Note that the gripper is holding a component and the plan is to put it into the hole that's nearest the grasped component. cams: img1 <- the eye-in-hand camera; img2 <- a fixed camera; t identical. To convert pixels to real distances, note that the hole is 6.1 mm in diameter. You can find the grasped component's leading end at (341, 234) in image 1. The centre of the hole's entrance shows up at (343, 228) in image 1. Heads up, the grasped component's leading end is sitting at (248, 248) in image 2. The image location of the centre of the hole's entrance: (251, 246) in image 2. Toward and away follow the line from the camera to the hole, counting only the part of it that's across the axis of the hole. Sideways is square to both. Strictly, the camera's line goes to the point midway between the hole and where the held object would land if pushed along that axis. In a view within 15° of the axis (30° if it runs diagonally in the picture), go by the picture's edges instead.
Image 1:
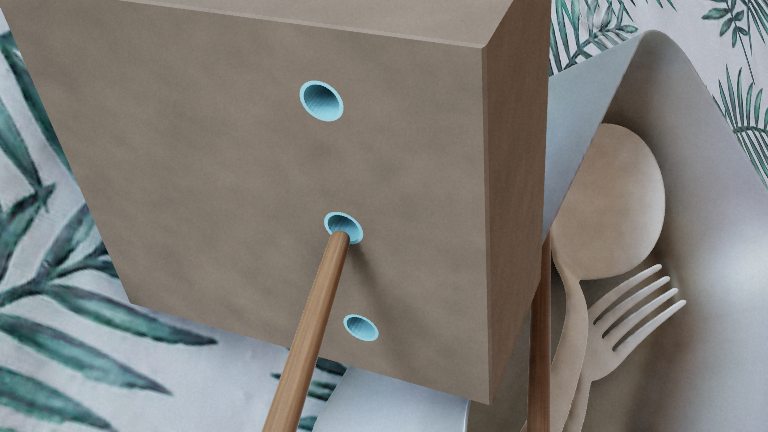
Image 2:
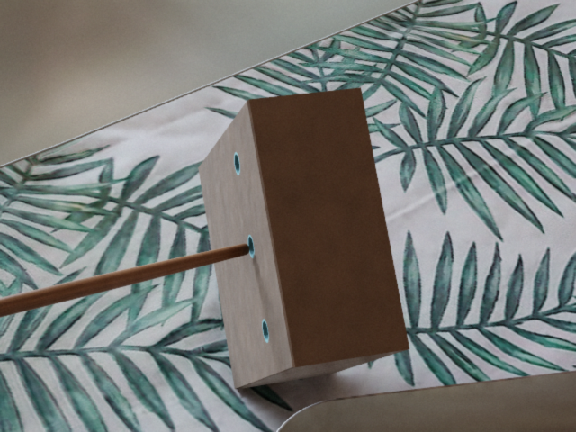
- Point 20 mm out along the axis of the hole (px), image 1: (291, 310)
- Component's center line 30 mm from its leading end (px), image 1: (293, 385)
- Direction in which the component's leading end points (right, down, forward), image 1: [0.21, -0.75, 0.62]
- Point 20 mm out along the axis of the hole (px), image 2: (188, 254)
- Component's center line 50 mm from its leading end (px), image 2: (97, 284)
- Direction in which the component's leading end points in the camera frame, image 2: [0.88, -0.20, 0.43]
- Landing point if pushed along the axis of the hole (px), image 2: (251, 247)
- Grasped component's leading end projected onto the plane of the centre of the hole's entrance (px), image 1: (344, 230)
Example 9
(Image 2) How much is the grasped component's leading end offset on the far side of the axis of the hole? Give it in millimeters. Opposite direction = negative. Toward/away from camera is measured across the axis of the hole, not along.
-0.2
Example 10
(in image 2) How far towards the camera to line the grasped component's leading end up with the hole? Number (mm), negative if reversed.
-0.2
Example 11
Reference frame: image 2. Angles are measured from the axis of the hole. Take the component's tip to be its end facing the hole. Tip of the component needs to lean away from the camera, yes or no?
No
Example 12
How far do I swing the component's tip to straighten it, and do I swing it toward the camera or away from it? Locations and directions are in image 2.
11°, toward the camera
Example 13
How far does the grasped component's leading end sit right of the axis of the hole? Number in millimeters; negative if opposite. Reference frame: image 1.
0.3
